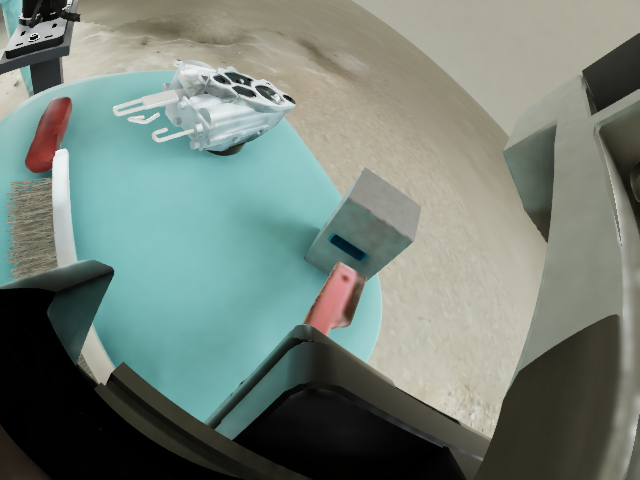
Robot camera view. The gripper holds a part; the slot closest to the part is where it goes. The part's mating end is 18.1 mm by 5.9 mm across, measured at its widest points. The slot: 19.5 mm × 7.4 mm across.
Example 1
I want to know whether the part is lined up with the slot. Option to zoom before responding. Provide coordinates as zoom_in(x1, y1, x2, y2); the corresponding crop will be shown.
zoom_in(260, 220, 410, 370)
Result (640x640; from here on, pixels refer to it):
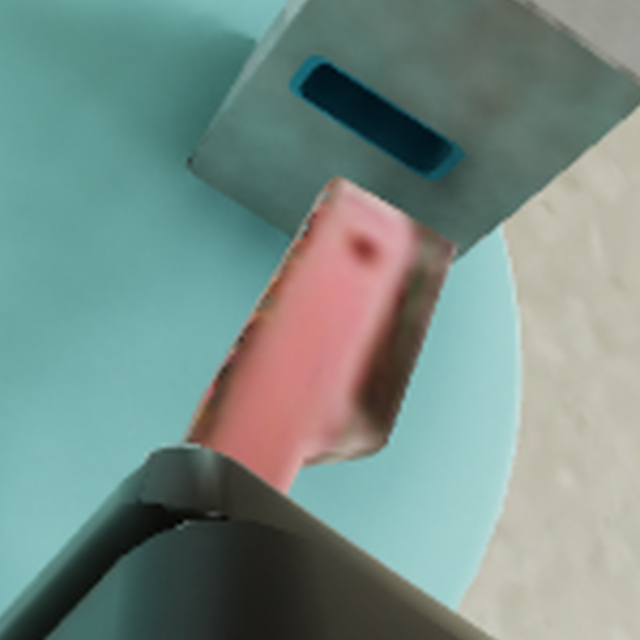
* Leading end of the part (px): (391, 215)
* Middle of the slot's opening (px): (375, 120)
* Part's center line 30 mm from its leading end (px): (310, 406)
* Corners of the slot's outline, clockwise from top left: (321, 59), (457, 148), (427, 177), (295, 92)
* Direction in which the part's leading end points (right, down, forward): [0.36, -0.59, 0.72]
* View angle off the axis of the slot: 47.9°
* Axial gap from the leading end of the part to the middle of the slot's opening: 6.8 mm
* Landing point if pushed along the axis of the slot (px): (408, 175)
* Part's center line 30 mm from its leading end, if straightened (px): (302, 417)

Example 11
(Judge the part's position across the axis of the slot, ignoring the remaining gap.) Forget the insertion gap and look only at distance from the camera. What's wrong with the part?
Too far from the camera.

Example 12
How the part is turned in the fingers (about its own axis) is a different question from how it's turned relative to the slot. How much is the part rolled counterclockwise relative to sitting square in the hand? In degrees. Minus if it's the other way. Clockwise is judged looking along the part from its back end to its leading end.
7.7

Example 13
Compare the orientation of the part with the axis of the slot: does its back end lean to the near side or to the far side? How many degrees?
Near side, 5.2°

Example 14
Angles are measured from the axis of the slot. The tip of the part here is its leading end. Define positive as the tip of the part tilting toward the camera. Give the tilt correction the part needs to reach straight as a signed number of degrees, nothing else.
5.2

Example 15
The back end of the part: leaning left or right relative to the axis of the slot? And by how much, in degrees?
Right, 0.3°

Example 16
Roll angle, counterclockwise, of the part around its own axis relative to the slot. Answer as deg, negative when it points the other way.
0.7

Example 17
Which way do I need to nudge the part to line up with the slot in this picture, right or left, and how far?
Left, 6.4 mm

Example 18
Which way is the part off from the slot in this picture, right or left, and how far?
Right, 6.4 mm
